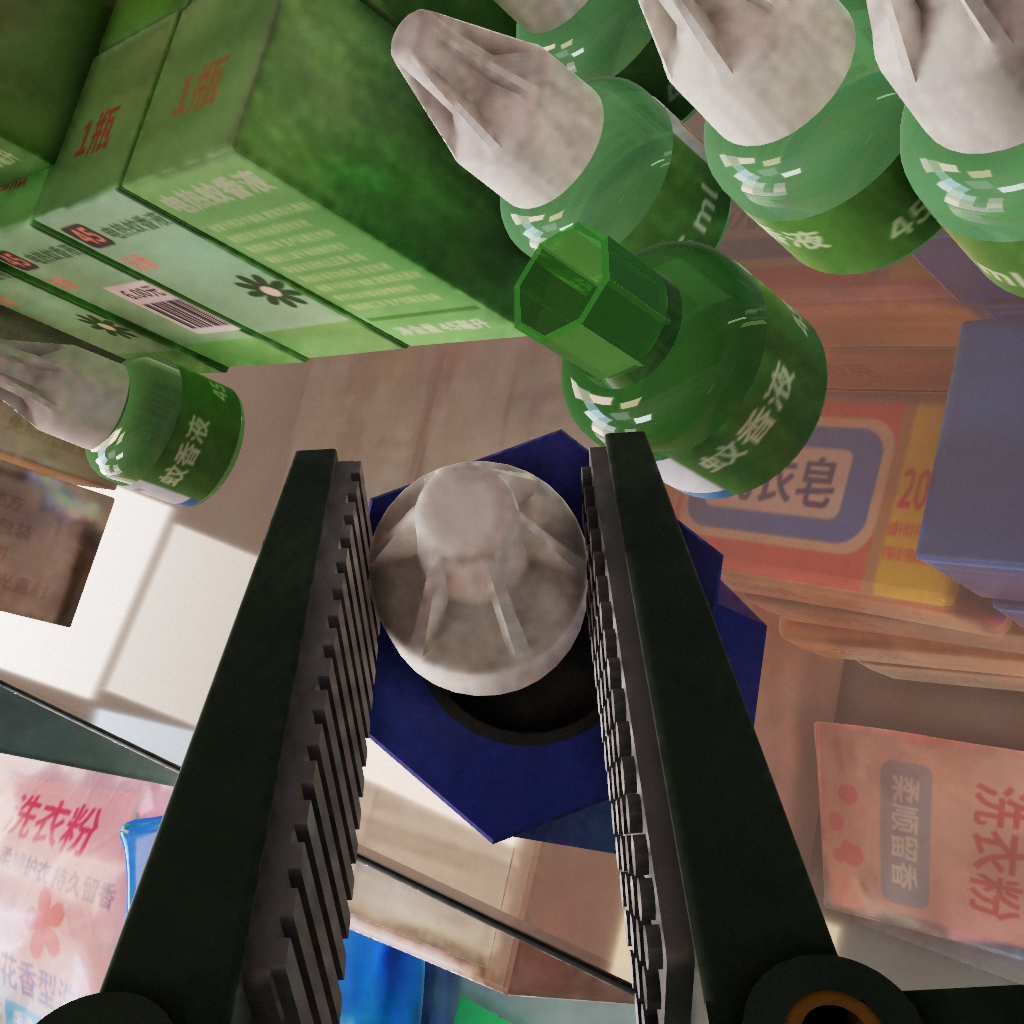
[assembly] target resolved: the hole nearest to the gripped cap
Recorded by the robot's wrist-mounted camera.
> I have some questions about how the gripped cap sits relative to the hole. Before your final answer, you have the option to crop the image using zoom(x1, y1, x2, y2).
zoom(220, 290, 750, 820)
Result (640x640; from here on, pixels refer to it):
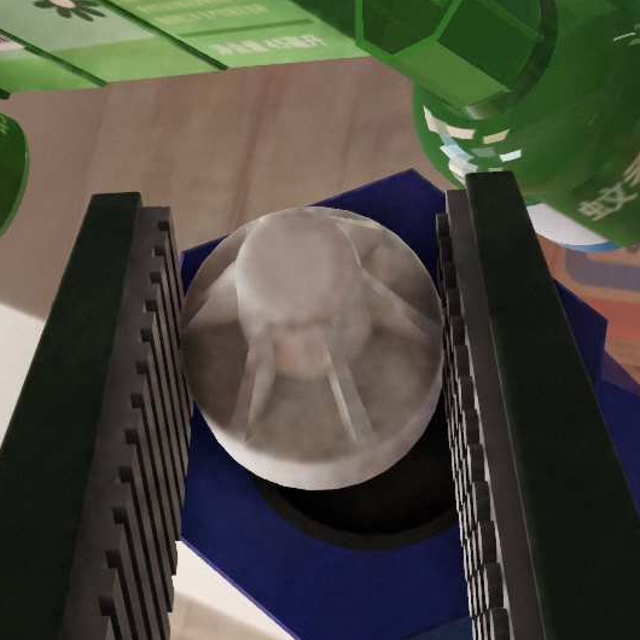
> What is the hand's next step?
Tilt the gripped cap's back end 2.8 deg toward the bottom of the picture, pivoting on its leading end. Shift the gripped cap 5.8 mm to the right and 3.8 mm toward the bottom of the picture. Then slide it straight in.
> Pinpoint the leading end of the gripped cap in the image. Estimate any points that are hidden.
(318, 365)
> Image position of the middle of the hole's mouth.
(372, 407)
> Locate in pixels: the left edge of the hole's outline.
(247, 407)
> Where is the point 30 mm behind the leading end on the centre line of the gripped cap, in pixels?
(302, 293)
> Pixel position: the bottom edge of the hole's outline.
(372, 534)
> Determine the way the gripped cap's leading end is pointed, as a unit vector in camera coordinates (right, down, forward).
[0.02, 0.28, 0.96]
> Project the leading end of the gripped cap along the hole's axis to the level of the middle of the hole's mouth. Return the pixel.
(320, 374)
